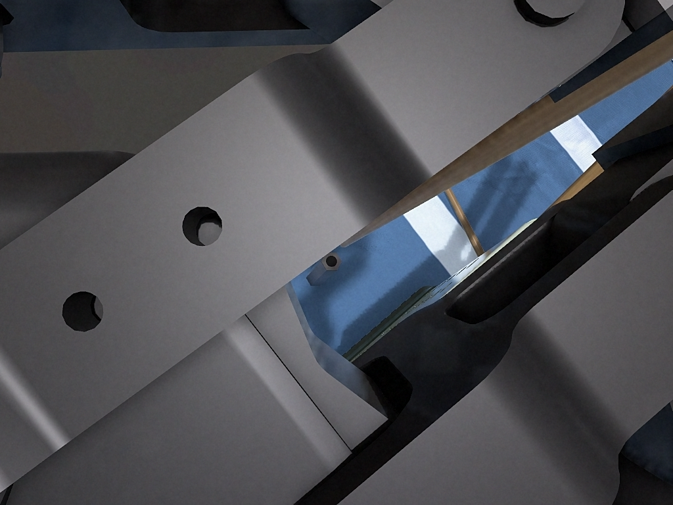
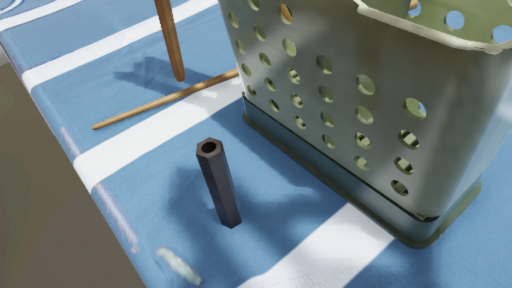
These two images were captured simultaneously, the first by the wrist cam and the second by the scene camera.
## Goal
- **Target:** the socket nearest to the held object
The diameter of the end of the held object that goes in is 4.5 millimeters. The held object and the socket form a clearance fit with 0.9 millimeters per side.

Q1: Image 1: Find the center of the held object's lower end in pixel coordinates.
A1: (342, 244)
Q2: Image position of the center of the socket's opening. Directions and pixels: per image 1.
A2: (331, 261)
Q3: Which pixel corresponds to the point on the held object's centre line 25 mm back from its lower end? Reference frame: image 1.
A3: (355, 236)
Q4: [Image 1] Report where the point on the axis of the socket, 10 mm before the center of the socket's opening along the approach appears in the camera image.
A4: (335, 257)
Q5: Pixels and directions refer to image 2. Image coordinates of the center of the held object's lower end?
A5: (181, 80)
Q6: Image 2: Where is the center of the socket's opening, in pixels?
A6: (208, 147)
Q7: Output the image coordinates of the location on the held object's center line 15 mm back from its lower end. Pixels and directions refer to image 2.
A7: (171, 40)
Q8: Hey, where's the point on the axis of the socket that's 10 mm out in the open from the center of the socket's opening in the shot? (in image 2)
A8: (203, 129)
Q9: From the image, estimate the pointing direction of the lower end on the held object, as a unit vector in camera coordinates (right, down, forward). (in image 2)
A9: [0.05, 0.70, 0.71]
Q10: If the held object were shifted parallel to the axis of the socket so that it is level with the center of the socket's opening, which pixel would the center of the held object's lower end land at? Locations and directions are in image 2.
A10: (204, 149)
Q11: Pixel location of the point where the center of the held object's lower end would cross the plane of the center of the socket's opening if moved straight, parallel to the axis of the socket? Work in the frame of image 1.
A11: (329, 258)
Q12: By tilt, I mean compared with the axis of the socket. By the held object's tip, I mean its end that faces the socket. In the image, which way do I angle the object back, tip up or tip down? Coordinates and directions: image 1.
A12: Tip down
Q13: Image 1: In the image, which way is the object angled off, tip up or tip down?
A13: Tip up
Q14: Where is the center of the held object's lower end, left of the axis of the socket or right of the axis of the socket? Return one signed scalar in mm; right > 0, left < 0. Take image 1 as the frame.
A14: -1.1
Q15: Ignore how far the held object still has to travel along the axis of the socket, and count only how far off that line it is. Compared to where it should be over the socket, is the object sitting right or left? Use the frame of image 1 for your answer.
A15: left
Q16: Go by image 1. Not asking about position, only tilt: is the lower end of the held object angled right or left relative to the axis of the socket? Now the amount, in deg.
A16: 1° left
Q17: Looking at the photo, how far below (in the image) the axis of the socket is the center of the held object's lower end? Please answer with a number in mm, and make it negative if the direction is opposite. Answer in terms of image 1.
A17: -1.7
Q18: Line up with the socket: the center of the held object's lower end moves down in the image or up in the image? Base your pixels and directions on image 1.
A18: down
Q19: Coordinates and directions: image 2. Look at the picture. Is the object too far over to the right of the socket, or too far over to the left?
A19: left
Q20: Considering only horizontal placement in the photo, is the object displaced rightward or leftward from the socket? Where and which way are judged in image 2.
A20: It's displaced leftward.
